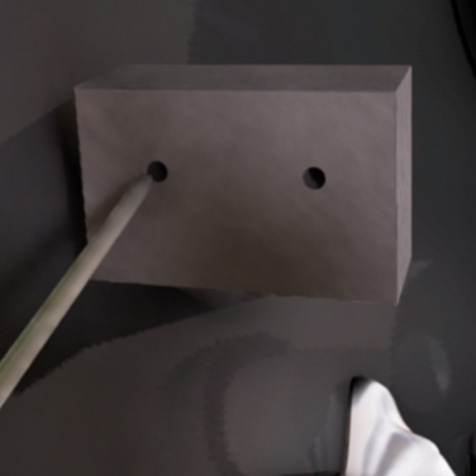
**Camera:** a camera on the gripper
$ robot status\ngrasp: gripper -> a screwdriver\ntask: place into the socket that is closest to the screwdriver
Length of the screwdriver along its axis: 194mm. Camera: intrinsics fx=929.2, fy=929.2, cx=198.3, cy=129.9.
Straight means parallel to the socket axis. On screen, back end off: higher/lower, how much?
Lower, 10°
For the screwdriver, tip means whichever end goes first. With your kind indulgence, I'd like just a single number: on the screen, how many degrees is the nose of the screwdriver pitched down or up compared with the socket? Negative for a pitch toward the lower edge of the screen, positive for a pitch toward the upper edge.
+10°
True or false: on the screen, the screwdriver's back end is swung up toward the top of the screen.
False
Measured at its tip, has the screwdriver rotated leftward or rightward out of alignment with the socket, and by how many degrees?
Leftward, 3°
